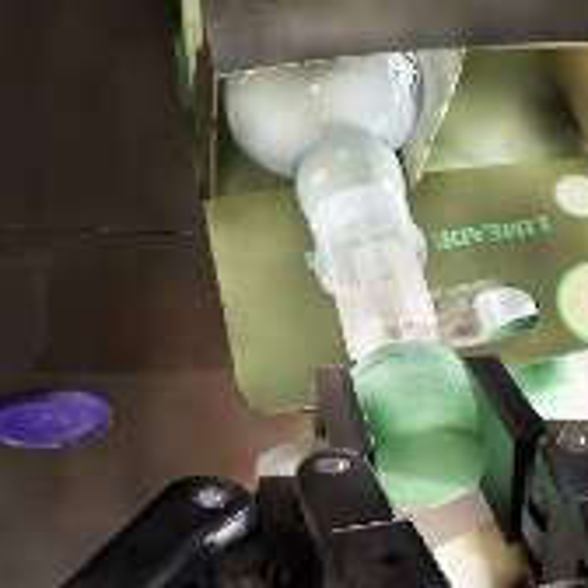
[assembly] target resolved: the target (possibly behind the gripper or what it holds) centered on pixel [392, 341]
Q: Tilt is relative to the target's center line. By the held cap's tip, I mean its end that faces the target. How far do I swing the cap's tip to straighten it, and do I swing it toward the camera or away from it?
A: 23°, toward the camera
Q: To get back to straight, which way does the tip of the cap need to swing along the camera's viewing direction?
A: Toward the camera
